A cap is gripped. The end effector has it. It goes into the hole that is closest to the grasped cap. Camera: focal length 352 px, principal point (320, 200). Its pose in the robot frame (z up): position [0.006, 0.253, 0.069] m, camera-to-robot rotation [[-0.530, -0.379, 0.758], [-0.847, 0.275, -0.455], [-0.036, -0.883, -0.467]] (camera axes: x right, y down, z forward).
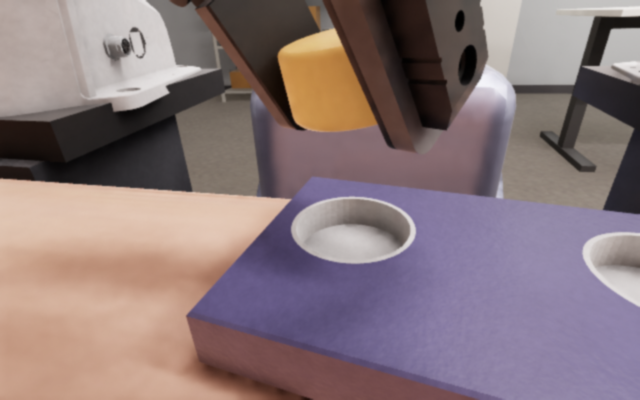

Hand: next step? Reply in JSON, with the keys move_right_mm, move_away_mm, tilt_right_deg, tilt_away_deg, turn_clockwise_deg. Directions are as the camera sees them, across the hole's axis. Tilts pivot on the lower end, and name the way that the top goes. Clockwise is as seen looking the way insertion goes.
{"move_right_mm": -0.8, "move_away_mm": 0.3, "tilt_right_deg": 10, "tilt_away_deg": 5, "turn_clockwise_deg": 0}
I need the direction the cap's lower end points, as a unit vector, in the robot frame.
[-0.03, -0.19, -0.98]
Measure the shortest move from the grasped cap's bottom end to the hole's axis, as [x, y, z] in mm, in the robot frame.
[0.7, 0.4, 0.0]
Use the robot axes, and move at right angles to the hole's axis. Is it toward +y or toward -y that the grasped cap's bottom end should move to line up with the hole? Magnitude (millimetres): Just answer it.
+y, 0.4 mm
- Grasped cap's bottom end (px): (356, 106)
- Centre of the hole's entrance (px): (352, 225)
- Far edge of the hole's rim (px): (352, 198)
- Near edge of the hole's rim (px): (351, 260)
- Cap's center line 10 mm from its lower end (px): (349, 64)
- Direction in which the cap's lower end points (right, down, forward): [0.22, 0.83, 0.52]
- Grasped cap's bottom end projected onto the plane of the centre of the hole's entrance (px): (355, 225)
